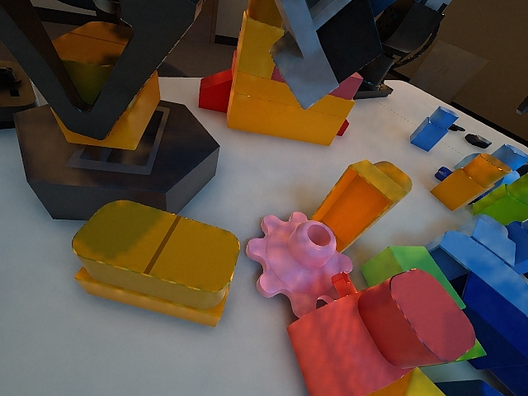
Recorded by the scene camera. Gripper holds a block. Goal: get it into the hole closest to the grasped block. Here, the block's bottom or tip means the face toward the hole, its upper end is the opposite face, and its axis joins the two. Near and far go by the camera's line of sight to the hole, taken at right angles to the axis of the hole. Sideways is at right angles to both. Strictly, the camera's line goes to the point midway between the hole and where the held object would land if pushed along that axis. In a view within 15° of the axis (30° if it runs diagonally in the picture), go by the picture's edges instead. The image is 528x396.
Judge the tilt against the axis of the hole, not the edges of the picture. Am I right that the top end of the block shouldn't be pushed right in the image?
No
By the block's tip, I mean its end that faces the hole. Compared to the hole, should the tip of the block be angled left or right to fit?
Left.
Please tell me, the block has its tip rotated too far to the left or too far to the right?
Too far to the right.
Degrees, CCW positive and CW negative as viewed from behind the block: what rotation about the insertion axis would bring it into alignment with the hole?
3°
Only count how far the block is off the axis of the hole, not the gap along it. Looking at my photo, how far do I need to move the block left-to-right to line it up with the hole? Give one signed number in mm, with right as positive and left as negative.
+2.0 mm
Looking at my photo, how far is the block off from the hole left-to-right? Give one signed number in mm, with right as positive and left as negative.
-2.0 mm
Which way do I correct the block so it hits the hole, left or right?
right
